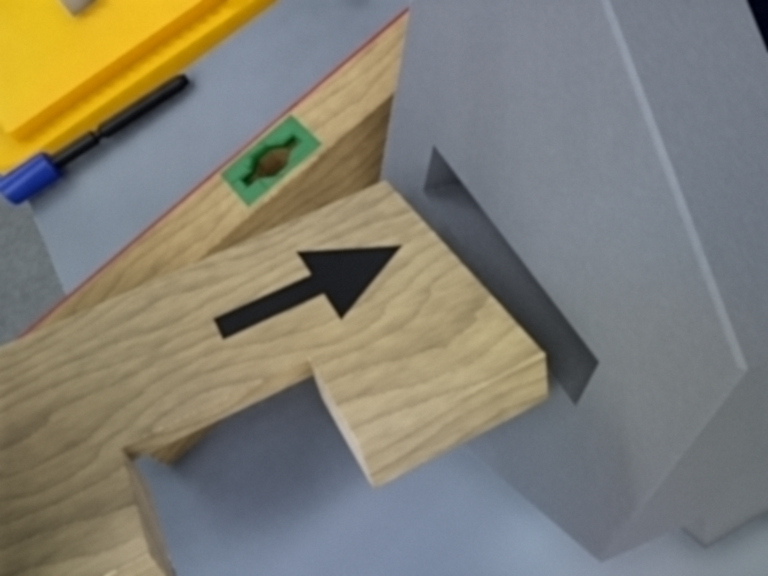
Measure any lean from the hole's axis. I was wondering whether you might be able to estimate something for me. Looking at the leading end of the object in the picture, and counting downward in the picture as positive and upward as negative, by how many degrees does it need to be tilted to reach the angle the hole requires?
+11°

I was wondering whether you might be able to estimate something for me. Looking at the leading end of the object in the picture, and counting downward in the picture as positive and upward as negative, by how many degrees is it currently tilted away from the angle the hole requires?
-11°

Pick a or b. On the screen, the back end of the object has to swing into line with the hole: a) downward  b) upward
b

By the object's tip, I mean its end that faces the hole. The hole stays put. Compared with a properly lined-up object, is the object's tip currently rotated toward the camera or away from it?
The tip is rotated 10° toward the camera.
